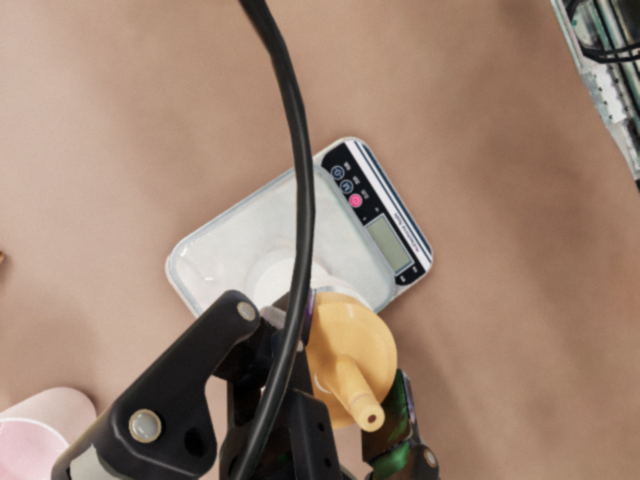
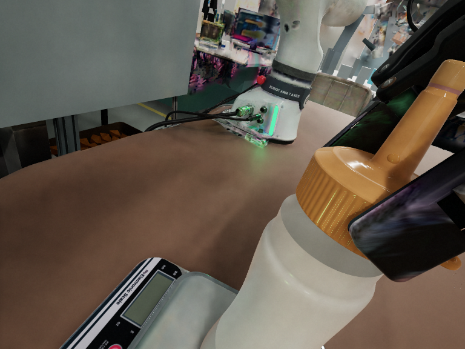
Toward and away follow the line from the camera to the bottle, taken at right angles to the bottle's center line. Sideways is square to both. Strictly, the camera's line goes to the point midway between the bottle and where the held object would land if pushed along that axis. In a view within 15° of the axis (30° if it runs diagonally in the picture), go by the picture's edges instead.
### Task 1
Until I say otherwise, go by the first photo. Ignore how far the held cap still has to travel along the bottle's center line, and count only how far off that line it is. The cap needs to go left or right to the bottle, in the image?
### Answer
Right
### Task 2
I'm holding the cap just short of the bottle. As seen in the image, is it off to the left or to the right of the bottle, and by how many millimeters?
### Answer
To the left, 4.5 mm
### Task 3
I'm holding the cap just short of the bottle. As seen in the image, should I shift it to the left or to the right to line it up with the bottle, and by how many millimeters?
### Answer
To the right, 4.5 mm
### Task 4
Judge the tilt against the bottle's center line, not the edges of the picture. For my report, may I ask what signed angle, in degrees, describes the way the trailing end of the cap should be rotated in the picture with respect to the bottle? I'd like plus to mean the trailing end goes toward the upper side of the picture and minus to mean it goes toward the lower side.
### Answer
+4.5°
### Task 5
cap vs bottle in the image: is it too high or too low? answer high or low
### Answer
low
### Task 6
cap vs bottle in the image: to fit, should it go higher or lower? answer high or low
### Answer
high
